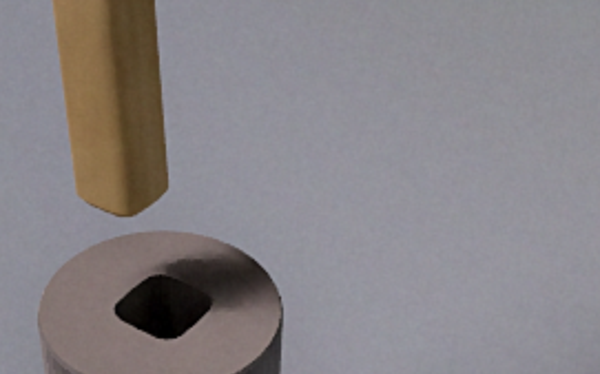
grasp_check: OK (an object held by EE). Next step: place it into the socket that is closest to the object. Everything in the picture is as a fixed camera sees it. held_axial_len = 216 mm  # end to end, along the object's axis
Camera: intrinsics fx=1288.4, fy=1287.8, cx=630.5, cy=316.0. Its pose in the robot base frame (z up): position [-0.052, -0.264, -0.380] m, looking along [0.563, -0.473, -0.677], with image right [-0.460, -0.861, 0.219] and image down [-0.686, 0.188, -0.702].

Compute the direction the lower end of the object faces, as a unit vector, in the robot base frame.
[-0.10, -0.01, -1.00]
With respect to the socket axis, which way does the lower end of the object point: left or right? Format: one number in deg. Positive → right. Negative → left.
+2
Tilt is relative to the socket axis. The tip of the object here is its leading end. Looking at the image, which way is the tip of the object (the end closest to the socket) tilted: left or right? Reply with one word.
right
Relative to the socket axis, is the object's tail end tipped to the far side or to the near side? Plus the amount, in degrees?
5° to the far side
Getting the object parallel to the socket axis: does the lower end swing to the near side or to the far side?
Far side
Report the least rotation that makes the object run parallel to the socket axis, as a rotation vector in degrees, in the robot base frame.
[1, -6, 0]
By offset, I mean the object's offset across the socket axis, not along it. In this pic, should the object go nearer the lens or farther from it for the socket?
Nearer
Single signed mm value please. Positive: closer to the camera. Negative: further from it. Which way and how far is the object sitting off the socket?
-2.8
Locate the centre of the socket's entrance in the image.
(163, 306)
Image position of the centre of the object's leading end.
(123, 197)
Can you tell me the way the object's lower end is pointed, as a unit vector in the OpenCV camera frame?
[-0.16, 0.76, 0.63]
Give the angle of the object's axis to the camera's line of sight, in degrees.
55
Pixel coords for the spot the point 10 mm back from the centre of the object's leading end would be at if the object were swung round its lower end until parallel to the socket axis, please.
(118, 112)
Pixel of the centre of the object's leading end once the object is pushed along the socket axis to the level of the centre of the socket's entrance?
(129, 288)
